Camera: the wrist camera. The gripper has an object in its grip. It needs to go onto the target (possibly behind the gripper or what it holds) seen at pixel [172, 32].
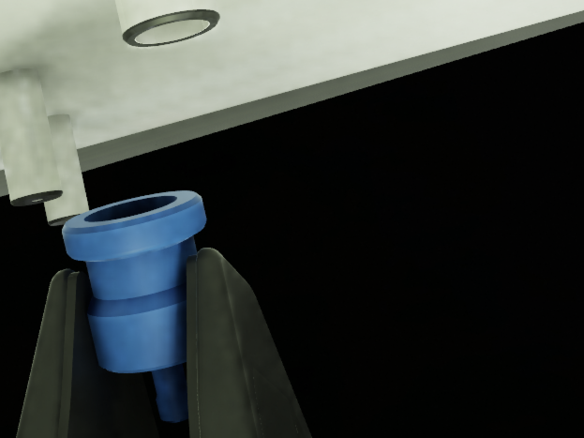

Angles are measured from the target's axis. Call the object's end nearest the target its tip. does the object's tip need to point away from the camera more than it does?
yes
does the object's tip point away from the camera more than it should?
no
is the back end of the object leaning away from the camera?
yes
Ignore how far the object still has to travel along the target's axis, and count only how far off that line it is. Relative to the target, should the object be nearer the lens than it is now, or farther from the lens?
Nearer
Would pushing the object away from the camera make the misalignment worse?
Yes
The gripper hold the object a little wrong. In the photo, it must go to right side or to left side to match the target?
Right side
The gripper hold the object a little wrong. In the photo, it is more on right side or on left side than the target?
Left side
